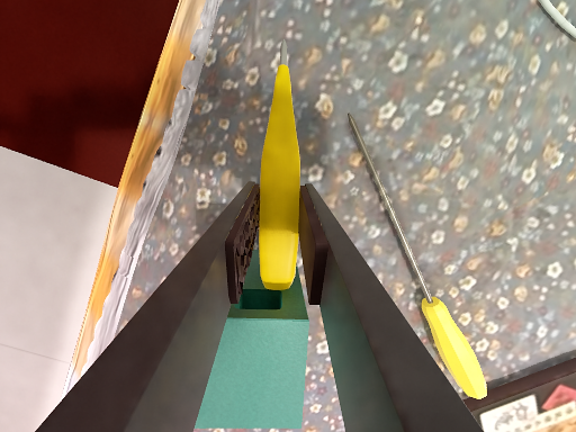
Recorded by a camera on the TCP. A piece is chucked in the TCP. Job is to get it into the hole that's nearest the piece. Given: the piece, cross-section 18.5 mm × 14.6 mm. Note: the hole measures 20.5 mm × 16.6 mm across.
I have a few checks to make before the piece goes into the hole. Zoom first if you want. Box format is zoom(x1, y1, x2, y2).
zoom(170, 130, 350, 310)
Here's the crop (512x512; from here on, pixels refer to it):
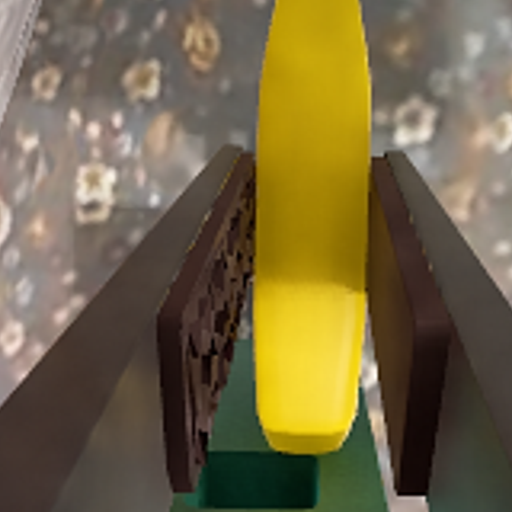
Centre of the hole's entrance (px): (255, 477)
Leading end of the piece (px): (305, 439)
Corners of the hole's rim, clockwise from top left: (201, 449), (319, 453), (319, 511), (179, 507)
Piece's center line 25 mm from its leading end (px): (309, 300)
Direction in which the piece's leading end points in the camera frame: [-0.03, 0.99, 0.12]
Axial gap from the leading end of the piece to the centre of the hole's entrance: 2 mm
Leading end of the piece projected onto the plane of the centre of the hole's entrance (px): (305, 451)
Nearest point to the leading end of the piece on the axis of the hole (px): (256, 465)
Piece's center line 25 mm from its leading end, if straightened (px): (312, 301)
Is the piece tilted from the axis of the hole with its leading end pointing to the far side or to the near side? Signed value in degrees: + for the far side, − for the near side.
-2
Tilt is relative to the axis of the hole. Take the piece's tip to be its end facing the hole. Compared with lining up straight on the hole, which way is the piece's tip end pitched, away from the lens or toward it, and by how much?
Toward the lens, 2°
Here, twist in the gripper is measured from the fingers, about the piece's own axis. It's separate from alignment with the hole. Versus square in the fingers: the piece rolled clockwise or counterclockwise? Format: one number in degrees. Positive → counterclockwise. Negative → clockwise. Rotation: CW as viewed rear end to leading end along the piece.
2
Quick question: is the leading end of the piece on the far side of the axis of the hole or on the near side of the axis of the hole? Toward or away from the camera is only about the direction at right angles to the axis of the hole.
Far side
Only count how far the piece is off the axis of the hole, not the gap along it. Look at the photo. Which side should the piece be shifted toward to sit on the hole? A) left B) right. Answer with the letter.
A
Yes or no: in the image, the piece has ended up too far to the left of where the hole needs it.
No
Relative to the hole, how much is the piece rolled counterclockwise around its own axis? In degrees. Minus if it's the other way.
1
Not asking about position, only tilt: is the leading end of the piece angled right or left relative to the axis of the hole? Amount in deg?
1° right
